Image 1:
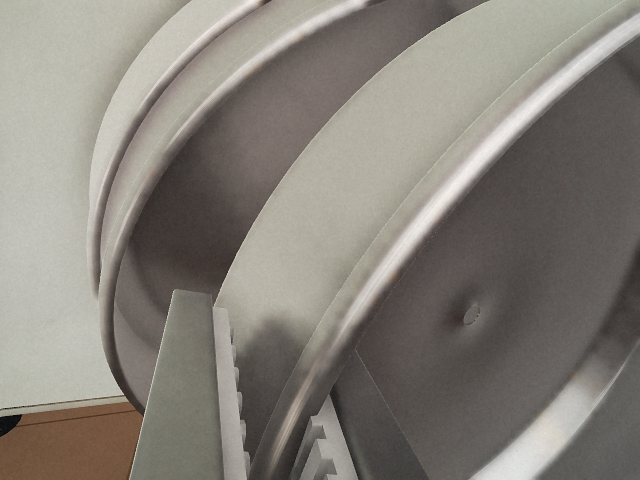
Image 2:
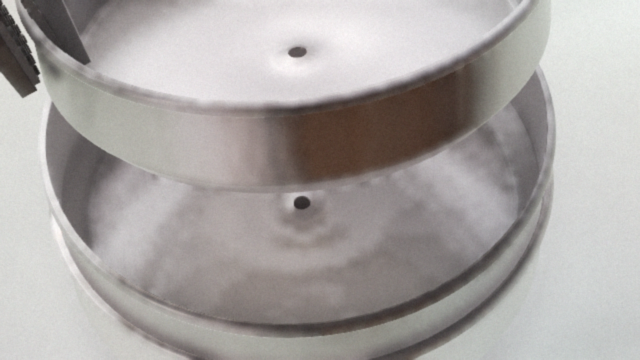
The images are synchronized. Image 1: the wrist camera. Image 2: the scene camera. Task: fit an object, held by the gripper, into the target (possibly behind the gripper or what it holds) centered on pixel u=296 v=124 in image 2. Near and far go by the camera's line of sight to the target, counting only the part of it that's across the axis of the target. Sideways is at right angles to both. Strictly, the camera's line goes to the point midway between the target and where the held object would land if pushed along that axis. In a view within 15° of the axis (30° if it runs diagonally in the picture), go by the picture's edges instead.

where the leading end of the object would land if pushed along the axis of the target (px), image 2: (301, 107)
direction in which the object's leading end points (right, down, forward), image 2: [0.09, 0.78, 0.62]
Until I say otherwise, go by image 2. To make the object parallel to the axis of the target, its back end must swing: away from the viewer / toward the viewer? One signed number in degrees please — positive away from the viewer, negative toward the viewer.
-11
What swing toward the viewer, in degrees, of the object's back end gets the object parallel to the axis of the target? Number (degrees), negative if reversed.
+11
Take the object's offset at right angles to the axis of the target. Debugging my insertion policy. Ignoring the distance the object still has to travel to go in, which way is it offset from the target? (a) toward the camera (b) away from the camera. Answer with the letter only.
b
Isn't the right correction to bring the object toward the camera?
Yes
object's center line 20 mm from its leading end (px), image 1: (531, 358)
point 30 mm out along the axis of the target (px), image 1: (465, 353)
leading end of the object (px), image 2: (297, 57)
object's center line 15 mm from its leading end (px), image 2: (293, 15)
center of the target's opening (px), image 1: (398, 276)
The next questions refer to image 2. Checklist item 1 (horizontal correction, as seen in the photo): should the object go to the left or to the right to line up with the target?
Left
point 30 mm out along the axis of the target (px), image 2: (290, 54)
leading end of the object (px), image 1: (466, 311)
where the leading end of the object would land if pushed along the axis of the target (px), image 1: (418, 259)
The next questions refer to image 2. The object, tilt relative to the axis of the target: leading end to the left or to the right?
right
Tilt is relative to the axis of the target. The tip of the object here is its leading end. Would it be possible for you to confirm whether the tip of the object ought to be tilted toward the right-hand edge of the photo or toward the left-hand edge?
It ought to be tilted toward the left-hand edge.
